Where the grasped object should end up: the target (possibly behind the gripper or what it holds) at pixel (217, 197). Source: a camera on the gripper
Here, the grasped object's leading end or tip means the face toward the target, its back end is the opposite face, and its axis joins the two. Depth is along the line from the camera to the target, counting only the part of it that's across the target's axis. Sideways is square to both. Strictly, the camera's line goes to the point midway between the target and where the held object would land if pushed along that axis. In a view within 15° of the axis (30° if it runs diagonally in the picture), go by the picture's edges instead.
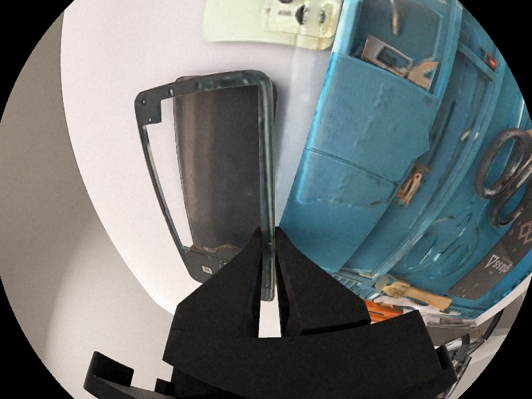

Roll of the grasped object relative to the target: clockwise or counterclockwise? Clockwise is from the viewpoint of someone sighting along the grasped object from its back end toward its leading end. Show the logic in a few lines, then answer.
Across its leading end, its midline runs from x=164, y=209 to x=275, y=231
Matched to the target, that would run from x=162, y=201 to x=274, y=239
So it's rolled about 10° counterclockwise
So: Counterclockwise

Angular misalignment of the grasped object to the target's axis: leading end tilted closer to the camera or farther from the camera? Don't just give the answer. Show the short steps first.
If it were straight, the grasped object would be seen about 55° from end-on
It's seen about 50° from end-on
Its back end leans 55 - 50 = 5° closer to the camera, so its leading end points farther from the camera
So: Farther
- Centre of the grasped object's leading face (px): x=210, y=219
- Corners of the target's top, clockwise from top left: x=170, y=76, x=284, y=79, x=256, y=275, x=193, y=248
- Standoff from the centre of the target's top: 17.8 mm
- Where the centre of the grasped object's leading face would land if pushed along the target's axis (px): x=224, y=203
